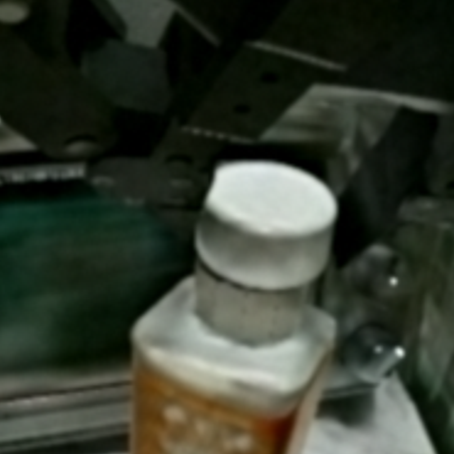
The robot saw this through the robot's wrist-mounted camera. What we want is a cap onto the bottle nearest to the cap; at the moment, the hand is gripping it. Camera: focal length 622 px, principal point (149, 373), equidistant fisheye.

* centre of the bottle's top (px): (254, 264)
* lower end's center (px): (261, 248)
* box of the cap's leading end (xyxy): [196, 212, 326, 291]
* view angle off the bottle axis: 64 deg
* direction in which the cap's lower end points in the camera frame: [-0.02, 0.67, 0.74]
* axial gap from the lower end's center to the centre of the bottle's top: 5.1 mm
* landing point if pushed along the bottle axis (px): (259, 262)
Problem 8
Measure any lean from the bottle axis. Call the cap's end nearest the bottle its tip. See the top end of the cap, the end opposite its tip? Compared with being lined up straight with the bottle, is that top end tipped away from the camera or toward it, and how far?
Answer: Toward the camera, 11 degrees.
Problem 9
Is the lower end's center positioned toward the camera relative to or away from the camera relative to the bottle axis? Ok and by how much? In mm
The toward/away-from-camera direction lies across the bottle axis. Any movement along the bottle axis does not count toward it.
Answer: away, 1.9 mm
